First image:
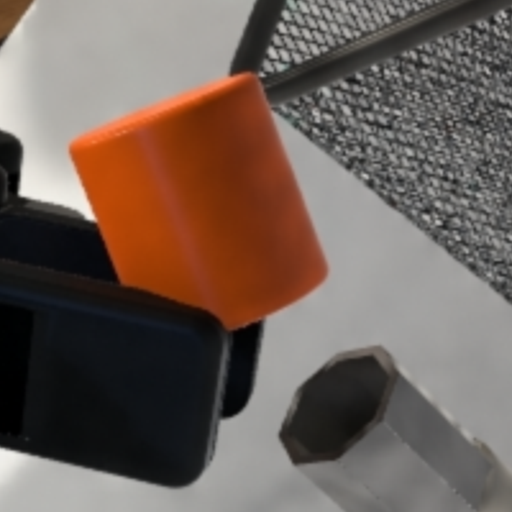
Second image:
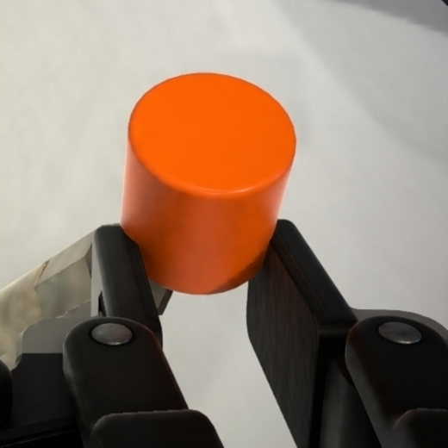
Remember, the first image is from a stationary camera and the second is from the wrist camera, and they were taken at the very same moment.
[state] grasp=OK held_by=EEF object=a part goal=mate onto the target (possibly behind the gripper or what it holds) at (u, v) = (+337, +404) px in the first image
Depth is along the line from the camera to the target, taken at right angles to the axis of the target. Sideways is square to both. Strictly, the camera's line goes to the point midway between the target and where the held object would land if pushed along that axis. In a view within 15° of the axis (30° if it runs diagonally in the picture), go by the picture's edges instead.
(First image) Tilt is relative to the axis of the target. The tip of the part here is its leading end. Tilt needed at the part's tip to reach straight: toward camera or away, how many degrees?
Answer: Away, 18°
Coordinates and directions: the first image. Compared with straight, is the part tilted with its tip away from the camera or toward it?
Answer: It's tilted with its tip toward the camera.
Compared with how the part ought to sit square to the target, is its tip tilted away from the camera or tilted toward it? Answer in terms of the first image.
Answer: Toward it
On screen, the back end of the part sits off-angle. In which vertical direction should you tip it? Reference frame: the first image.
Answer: Down
